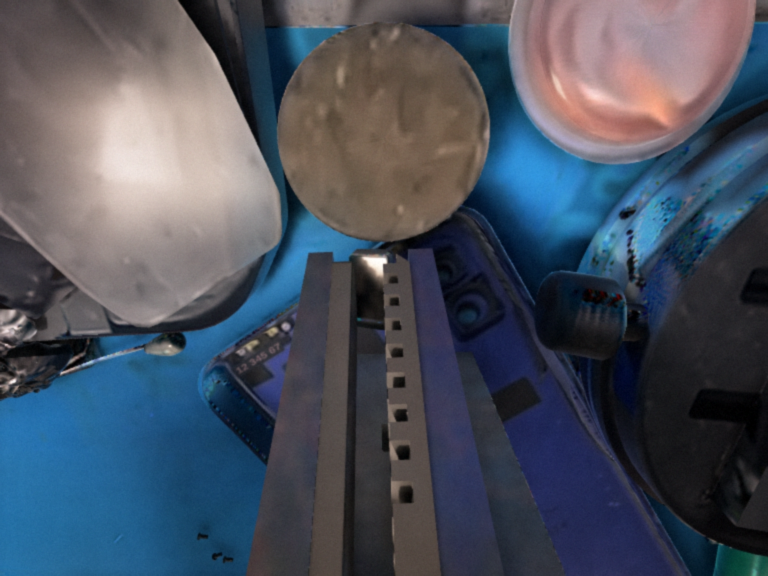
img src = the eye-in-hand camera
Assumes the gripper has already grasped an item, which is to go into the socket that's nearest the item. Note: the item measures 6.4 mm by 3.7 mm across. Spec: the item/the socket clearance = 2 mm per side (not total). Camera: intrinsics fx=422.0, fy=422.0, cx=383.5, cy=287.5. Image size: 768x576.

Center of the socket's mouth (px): [408, 436]
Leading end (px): [373, 325]
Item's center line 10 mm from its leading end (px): [372, 267]
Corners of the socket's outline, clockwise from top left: [381, 424], [433, 422], [439, 450], [381, 451]
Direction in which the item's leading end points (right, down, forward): [0.02, 0.94, 0.34]
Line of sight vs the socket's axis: 50°
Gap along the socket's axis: 24 mm
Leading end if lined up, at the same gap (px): [408, 320]
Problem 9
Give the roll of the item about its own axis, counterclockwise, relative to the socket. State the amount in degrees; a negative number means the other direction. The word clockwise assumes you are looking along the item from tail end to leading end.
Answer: -13
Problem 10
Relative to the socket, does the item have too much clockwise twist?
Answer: Yes.
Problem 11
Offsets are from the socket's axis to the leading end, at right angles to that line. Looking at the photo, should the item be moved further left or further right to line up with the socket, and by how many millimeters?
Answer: Further right, 6 mm
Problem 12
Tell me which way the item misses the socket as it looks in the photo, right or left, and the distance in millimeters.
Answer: Left, 6 millimeters
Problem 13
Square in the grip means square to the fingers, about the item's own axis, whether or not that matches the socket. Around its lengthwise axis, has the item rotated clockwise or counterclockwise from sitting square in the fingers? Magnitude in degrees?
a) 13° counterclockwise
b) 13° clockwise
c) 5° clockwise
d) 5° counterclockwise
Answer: b
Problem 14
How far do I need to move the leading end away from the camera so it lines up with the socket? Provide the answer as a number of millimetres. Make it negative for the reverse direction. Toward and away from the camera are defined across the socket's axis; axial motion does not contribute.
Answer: +2
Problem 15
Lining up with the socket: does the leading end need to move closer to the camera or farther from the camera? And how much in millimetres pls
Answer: 2 mm farther
